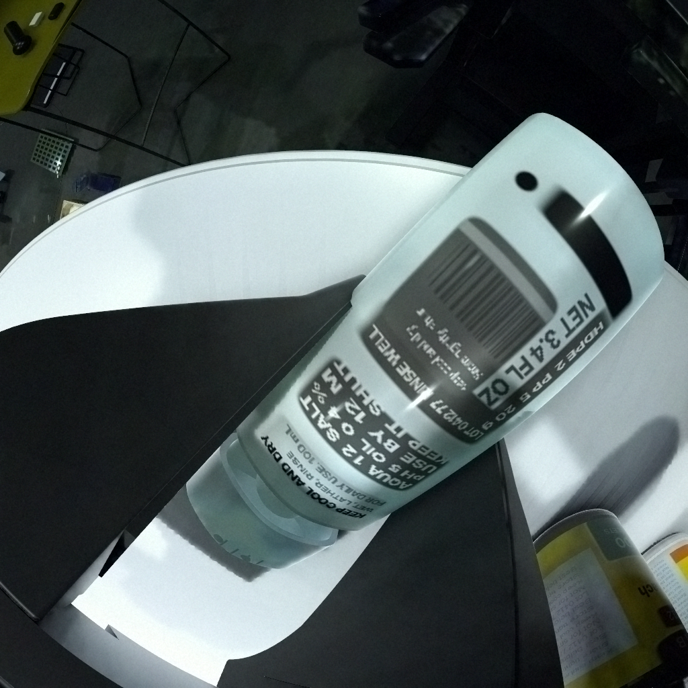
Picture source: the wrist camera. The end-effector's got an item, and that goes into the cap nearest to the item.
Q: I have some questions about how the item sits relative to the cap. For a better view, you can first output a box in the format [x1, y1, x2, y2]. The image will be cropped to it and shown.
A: [140, 340, 460, 660]
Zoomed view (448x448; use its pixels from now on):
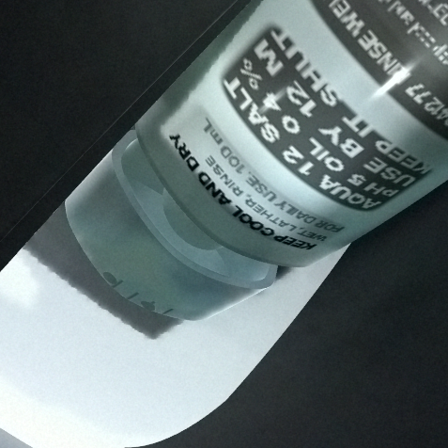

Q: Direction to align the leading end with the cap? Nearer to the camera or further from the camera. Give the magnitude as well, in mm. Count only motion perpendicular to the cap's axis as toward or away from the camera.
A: further, 2 mm

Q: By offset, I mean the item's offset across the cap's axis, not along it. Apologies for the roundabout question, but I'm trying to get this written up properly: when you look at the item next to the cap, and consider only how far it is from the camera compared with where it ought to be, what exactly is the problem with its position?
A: It's too close to the camera

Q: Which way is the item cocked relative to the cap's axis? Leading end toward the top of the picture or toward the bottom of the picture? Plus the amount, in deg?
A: 0°

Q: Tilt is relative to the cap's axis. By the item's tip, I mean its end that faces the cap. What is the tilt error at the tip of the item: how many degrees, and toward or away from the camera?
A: 6° away from the camera

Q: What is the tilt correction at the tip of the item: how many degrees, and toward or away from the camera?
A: 6° toward the camera
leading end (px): (199, 210)
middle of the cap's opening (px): (199, 212)
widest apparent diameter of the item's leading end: 87 px
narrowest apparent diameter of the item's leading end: 62 px
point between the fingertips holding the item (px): (390, 27)
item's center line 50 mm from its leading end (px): (383, 62)
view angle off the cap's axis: 50°
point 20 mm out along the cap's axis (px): (263, 163)
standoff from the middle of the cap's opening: 2 mm
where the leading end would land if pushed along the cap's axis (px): (192, 215)
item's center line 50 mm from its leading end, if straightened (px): (389, 56)
